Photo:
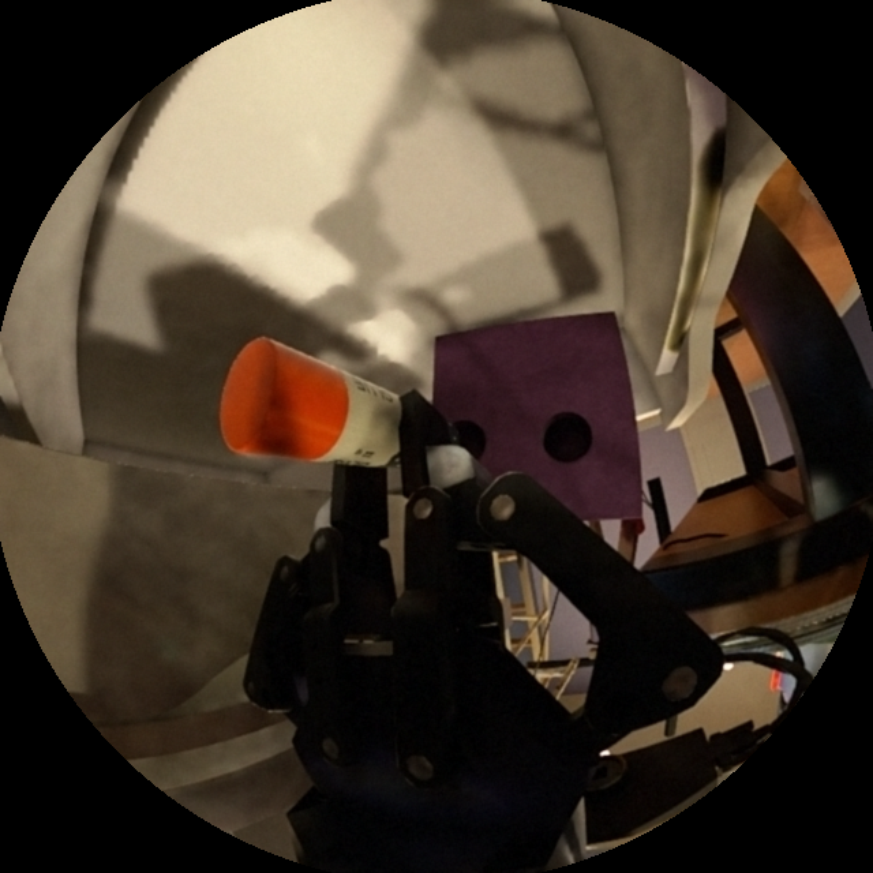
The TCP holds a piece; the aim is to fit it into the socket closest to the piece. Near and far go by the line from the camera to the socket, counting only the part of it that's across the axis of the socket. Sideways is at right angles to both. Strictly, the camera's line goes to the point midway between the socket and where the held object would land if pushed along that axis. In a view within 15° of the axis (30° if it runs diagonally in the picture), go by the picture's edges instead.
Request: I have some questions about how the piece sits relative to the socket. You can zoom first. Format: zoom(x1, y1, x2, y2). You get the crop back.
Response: zoom(200, 200, 510, 510)
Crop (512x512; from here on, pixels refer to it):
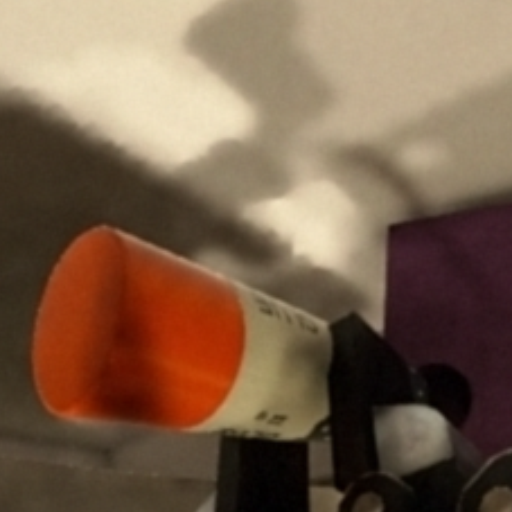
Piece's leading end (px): (385, 400)
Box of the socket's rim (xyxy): [397, 362, 471, 440]
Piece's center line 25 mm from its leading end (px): (338, 388)
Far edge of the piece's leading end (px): (350, 381)
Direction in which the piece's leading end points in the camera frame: [0.44, 0.13, 0.89]
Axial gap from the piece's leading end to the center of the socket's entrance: 36.1 mm
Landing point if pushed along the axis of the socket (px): (429, 422)
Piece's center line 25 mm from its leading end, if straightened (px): (341, 379)
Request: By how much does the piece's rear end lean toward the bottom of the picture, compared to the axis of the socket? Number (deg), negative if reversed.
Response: 5
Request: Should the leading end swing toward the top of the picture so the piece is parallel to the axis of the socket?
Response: No
